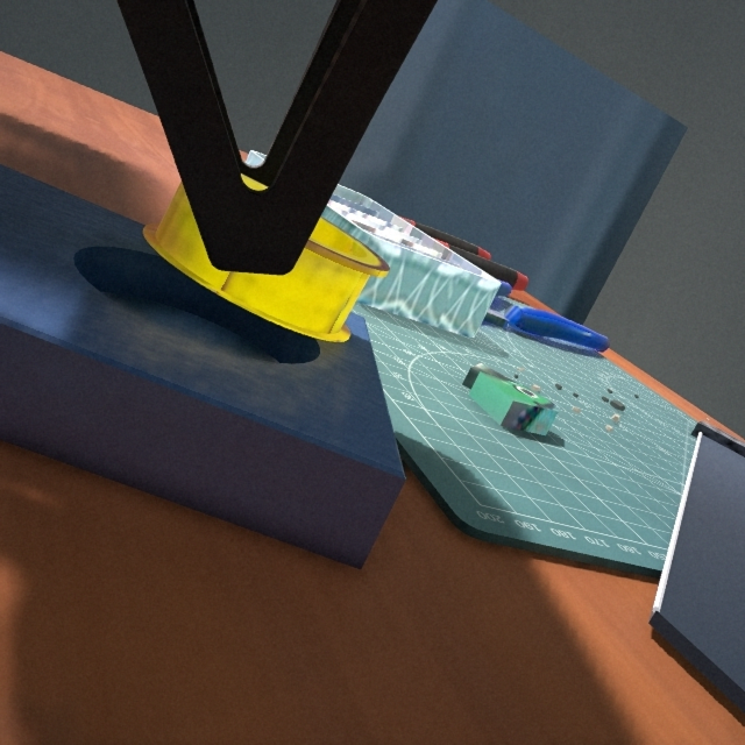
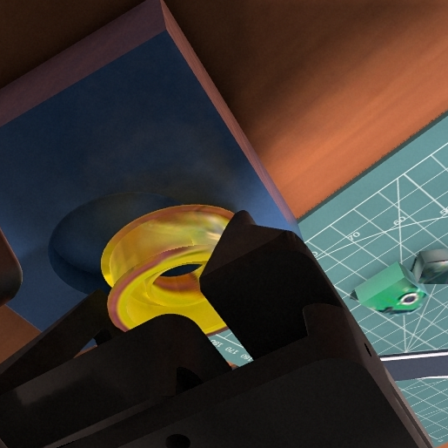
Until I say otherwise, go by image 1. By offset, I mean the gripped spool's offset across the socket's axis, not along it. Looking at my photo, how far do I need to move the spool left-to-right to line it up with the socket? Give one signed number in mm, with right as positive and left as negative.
-7.3 mm
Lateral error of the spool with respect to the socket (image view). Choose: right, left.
Right
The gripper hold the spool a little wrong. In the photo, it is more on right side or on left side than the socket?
Right side
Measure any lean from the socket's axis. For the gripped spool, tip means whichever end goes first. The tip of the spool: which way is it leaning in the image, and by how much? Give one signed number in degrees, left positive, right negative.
5°
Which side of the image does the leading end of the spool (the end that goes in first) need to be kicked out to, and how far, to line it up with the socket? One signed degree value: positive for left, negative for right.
-5°
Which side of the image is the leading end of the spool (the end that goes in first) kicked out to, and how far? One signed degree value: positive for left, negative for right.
5°
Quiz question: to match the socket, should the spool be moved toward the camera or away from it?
Toward it
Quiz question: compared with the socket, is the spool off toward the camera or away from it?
Away from it
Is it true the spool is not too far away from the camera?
No
